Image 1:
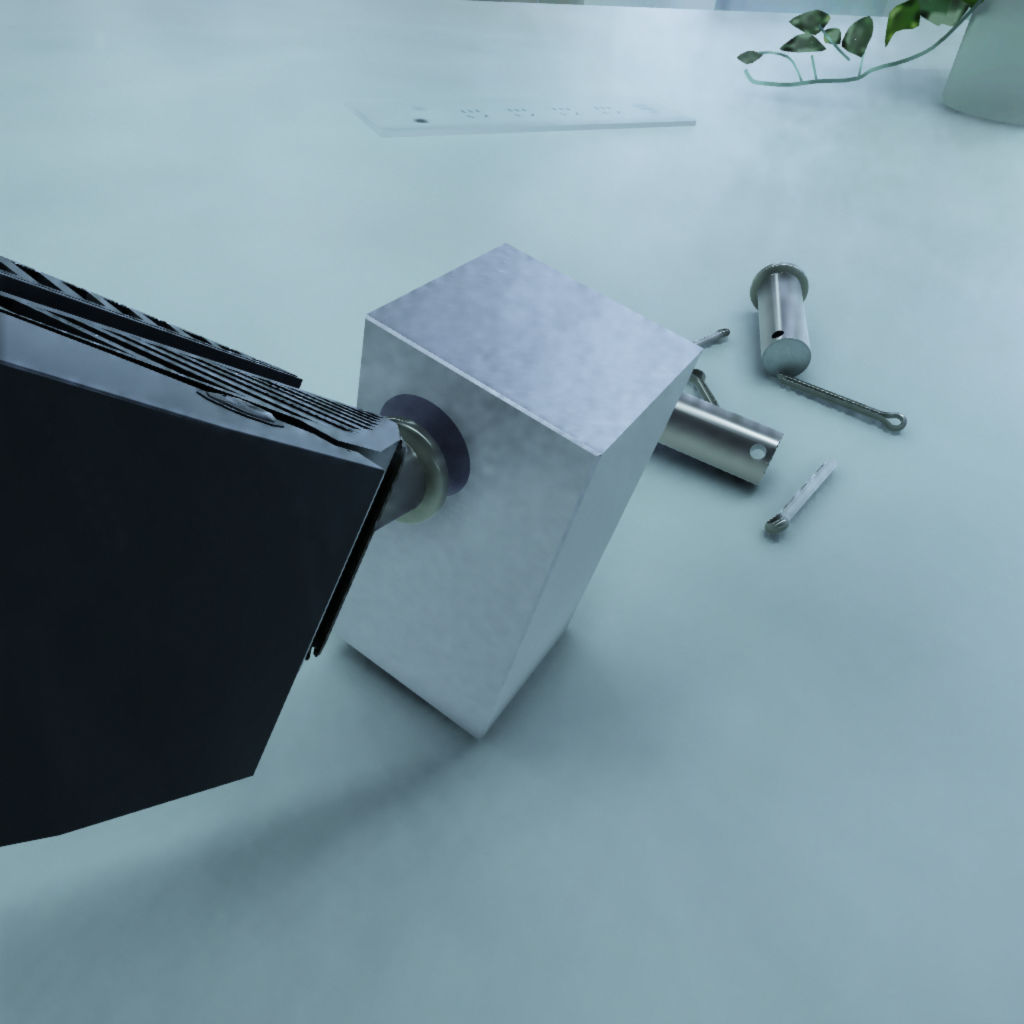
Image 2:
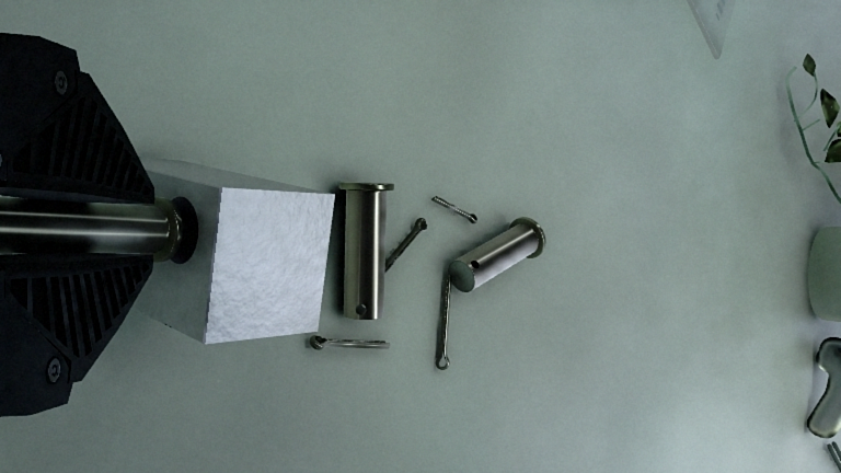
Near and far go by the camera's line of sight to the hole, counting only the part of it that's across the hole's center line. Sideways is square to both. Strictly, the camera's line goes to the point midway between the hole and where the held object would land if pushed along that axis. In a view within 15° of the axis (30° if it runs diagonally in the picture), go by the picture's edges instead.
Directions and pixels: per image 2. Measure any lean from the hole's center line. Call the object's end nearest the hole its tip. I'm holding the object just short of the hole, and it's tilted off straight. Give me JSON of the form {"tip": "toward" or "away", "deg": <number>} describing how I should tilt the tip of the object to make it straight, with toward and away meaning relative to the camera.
{"tip": "toward", "deg": 10.9}
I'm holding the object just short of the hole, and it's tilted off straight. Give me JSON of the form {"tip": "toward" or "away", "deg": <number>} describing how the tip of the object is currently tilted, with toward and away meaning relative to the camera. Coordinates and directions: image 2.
{"tip": "away", "deg": 10.9}
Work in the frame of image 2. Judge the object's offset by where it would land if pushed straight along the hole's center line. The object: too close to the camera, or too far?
Too far
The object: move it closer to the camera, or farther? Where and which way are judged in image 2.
Closer
